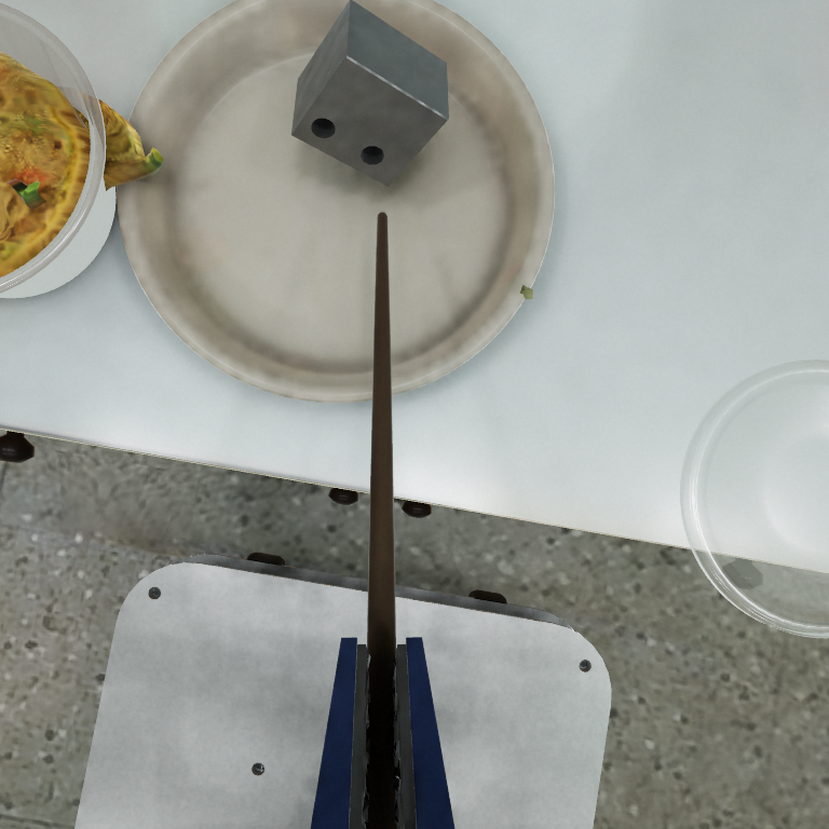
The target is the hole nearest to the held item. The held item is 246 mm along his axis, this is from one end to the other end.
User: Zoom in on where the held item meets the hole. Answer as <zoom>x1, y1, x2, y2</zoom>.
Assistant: <zoom>280, 100, 480, 300</zoom>
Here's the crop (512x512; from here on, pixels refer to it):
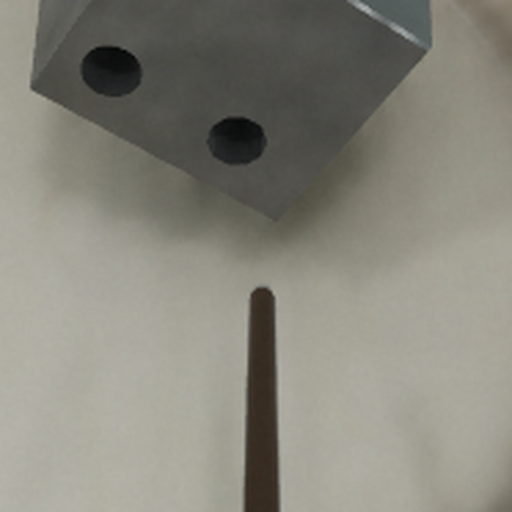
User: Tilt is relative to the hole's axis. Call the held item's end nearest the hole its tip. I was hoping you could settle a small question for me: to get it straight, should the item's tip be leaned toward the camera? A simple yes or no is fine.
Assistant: Yes
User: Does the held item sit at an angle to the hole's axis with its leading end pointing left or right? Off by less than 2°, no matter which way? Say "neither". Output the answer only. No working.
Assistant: neither
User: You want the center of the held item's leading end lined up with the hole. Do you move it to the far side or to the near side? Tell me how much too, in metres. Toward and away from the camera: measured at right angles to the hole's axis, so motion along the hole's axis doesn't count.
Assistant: near side, 0.0003 m
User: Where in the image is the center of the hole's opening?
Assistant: (236, 141)
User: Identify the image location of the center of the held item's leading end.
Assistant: (262, 292)
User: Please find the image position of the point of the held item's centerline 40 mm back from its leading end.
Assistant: (261, 473)
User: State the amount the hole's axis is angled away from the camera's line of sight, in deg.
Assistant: 40.8°
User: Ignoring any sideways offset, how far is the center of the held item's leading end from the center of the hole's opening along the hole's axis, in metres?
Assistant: 0.0325 m
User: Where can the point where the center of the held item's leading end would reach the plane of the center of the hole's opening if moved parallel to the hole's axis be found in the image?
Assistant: (265, 144)
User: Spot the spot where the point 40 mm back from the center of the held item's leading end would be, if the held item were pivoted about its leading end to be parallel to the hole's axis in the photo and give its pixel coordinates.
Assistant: (257, 499)
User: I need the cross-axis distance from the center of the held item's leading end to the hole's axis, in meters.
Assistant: 0.0047 m
